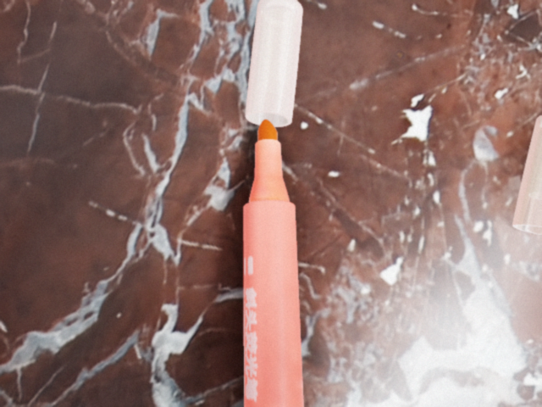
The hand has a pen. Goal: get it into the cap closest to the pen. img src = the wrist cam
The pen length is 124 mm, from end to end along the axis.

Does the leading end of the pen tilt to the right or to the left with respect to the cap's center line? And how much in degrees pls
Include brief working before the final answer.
Leading end at [267, 122]
50 mm back along its center line: [271, 291]
If it were straight, that would be at [249, 288]
The difference has a component of 20.9 px to the right
At about 3.55 px/mm, that's 20.9 / 3.55 = 5.9 mm
Its tail end leans asin(5.9 / 50) = 7° that way, so its leading end points to the left
Answer: 7 degrees left

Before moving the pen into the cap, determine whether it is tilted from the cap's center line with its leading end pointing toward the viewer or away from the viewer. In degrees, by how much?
10 degrees away
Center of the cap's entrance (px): [268, 119]
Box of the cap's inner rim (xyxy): [250, 113, 286, 125]
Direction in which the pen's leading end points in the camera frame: [-0.02, -0.97, 0.25]

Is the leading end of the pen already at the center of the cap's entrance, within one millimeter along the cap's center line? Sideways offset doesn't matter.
Yes
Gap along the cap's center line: 0.9 mm
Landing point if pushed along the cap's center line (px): [267, 119]
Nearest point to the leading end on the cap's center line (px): [268, 122]
